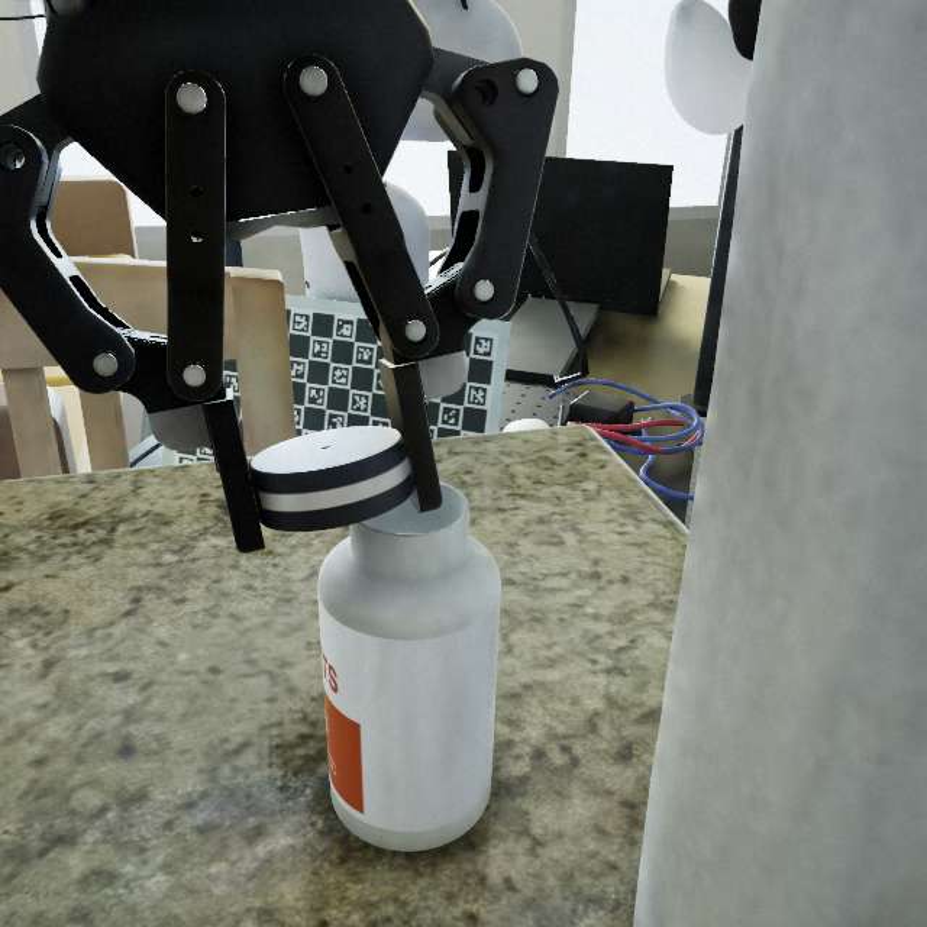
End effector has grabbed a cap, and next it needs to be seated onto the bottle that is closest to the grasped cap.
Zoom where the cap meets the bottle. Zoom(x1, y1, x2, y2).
zoom(150, 310, 590, 750)
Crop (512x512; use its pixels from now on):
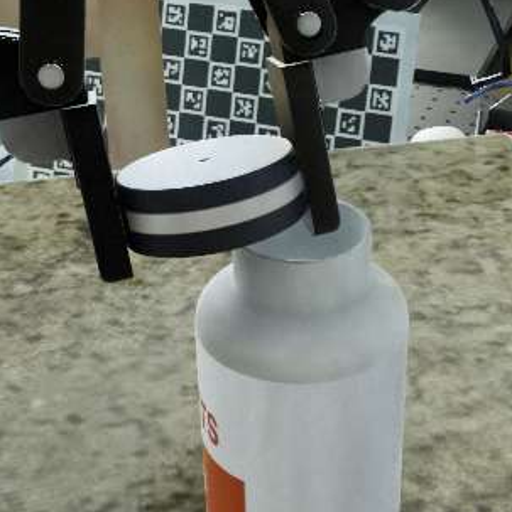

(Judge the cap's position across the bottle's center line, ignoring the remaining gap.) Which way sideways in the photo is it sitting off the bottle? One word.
left

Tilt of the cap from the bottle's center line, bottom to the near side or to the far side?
Near side

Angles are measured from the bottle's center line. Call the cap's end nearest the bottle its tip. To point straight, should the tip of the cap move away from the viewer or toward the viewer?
away

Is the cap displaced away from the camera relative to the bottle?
No

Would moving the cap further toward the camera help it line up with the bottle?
No

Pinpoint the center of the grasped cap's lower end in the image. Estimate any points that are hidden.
(217, 223)

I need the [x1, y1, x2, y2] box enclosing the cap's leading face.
[125, 192, 307, 259]

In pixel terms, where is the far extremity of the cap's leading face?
(222, 196)

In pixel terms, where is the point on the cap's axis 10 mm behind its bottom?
(208, 180)

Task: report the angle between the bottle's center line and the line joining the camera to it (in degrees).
60

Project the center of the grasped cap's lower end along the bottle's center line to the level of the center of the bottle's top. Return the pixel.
(218, 245)

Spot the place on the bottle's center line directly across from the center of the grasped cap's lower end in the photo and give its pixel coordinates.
(301, 205)

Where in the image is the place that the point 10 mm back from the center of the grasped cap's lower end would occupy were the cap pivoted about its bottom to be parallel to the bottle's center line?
(215, 182)
